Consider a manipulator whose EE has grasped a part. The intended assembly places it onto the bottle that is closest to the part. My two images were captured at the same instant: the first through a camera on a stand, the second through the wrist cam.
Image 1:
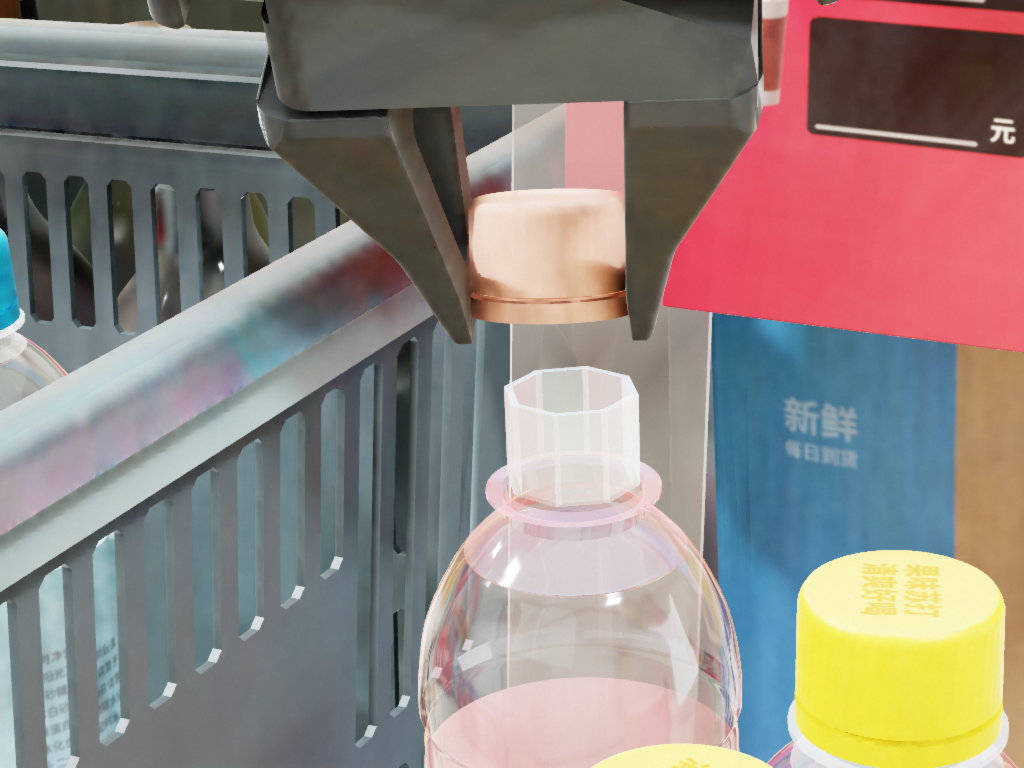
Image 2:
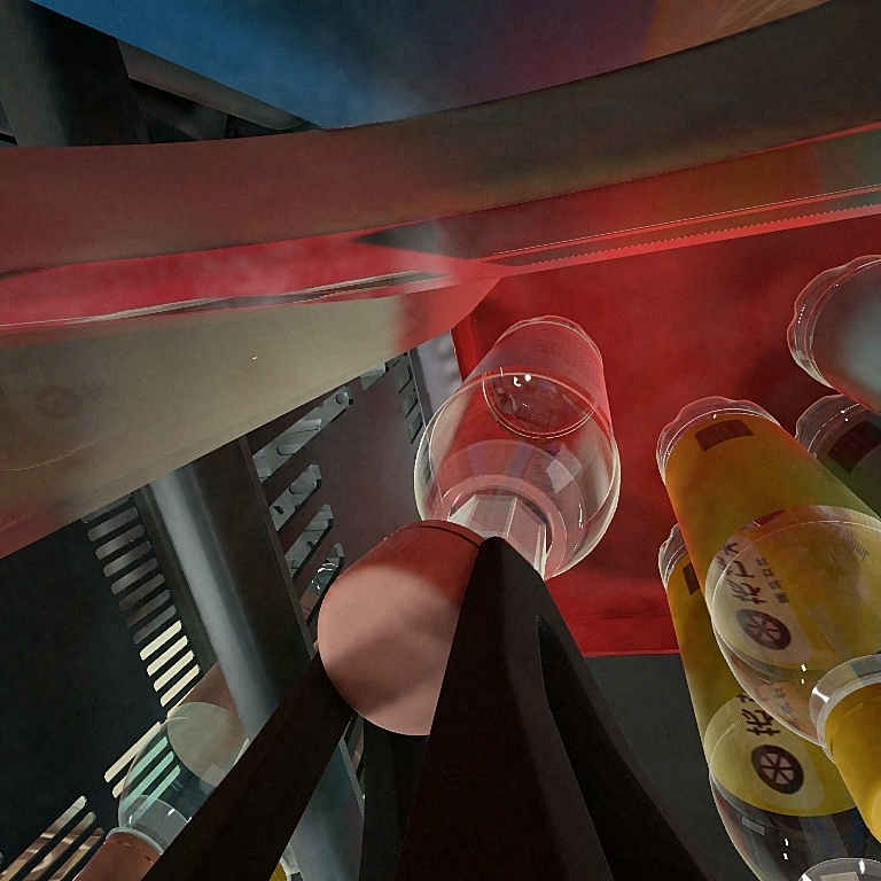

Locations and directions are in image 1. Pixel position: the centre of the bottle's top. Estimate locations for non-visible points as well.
[570, 390]
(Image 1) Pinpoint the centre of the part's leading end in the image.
[553, 311]
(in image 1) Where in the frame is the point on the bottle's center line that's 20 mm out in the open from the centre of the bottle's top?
[567, 283]
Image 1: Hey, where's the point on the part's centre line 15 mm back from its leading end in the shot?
[550, 227]
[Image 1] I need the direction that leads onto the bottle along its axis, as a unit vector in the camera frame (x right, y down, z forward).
[0.04, 0.93, 0.37]
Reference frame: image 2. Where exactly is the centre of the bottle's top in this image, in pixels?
[485, 580]
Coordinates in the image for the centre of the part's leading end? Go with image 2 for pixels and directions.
[440, 596]
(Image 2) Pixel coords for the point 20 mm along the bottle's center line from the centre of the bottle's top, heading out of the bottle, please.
[467, 643]
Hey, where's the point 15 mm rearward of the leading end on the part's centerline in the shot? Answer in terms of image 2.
[408, 636]
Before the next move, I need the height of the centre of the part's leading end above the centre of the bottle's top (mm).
13
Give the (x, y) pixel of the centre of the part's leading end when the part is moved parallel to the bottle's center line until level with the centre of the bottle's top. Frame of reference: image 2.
[454, 561]
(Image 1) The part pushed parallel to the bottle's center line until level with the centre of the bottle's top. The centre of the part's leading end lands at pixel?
[555, 377]
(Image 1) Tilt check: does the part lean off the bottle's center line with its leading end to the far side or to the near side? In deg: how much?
11.2° to the near side
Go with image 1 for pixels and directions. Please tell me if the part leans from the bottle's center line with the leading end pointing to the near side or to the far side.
Near side
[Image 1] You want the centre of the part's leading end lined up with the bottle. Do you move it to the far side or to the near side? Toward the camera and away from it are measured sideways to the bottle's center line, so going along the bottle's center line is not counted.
Near side
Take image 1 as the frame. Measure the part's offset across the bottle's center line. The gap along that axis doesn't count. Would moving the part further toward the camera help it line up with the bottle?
Yes
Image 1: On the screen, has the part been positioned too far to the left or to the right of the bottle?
It has been positioned too far to the left.
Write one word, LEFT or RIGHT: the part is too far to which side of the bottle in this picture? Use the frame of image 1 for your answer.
LEFT
